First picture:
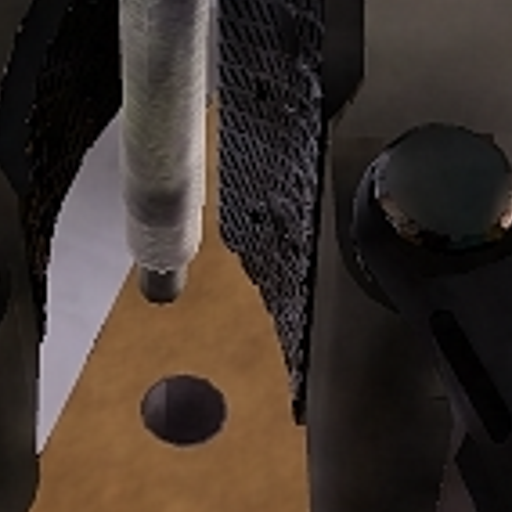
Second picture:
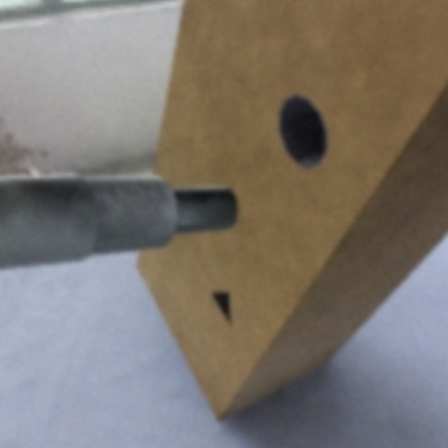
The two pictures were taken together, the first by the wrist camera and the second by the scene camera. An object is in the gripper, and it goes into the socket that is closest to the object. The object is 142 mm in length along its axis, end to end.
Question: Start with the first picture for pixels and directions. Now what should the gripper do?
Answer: Swing the object's tail end 16.7° further from the camera, pivoting on its leading end. Shift the object 3.1 mm to the right and 6.4 mm nearer to the camera. Then slide it straight in.
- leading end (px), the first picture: (161, 282)
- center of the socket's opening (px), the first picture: (184, 409)
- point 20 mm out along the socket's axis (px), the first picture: (186, 288)
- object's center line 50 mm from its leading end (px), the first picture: (167, 30)
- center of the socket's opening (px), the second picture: (301, 132)
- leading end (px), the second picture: (224, 208)
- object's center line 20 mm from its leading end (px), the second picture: (84, 216)
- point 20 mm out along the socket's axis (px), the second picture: (179, 168)
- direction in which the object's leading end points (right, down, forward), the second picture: [0.80, -0.03, 0.60]
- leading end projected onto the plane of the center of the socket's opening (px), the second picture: (309, 179)
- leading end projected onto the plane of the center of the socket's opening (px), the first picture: (160, 368)
